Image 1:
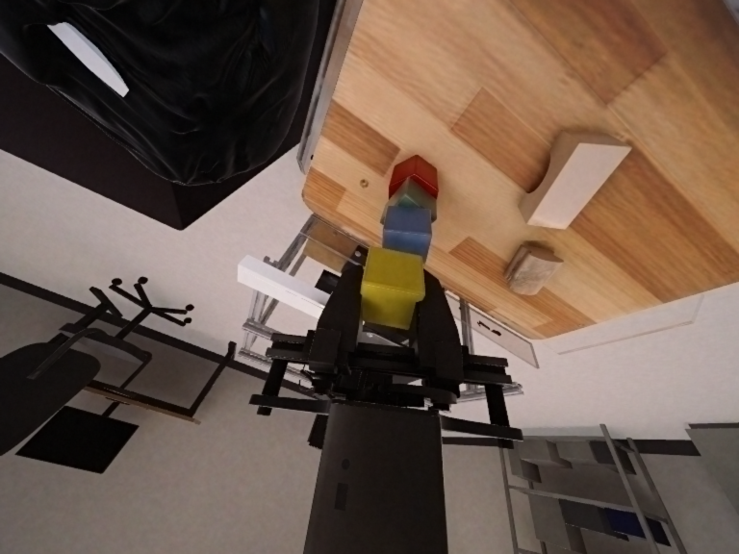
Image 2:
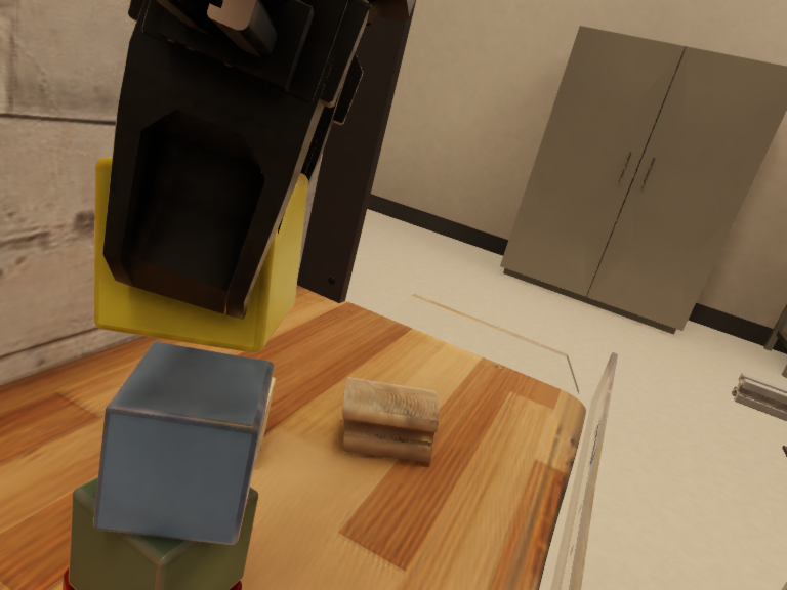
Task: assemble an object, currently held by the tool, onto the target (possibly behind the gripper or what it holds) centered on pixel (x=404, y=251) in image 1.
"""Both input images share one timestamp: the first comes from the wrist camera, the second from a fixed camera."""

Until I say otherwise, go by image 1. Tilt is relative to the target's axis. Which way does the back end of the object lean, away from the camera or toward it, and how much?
Toward the camera, 5 degrees.
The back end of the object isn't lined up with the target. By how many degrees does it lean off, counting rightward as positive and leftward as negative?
+4°
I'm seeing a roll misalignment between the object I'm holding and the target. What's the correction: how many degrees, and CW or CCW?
8° CCW
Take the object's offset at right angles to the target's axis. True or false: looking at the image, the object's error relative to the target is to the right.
False
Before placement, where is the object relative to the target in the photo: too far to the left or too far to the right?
It's too far to the left.
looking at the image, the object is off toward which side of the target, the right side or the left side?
the left side
